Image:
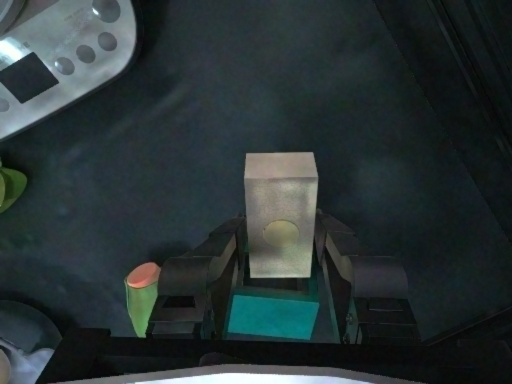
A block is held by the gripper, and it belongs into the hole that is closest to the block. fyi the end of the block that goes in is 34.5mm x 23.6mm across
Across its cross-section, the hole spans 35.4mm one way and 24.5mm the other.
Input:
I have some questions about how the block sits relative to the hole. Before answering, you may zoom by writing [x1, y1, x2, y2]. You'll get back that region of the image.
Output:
[160, 180, 340, 360]
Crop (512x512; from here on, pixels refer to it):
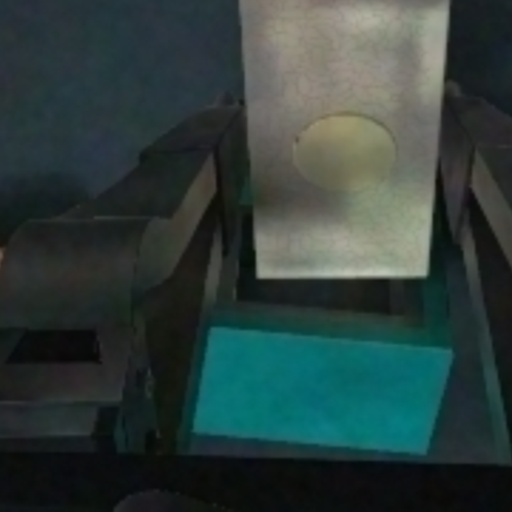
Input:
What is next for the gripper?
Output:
Swing the block's rear end 6° right, pivoting on its leading end. Shift the block 3.3 mm left and 2.3 mm towards the camera. Then slide it straight in.
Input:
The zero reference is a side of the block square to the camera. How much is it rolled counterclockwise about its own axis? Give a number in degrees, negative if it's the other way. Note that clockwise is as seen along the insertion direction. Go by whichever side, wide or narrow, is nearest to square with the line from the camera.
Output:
2
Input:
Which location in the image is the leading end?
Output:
[340, 234]
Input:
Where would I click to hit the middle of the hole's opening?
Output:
[320, 262]
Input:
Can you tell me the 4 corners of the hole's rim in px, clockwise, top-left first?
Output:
[242, 213], [400, 228], [405, 316], [233, 300]
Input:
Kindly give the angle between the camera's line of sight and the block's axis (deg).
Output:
43
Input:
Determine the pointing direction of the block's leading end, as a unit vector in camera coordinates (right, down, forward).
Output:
[0.03, 0.80, 0.60]
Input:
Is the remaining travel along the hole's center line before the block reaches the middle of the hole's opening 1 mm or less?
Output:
no
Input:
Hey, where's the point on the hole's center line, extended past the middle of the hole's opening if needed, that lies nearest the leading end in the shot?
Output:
[323, 239]
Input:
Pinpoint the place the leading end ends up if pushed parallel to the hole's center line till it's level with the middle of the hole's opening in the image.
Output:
[336, 257]
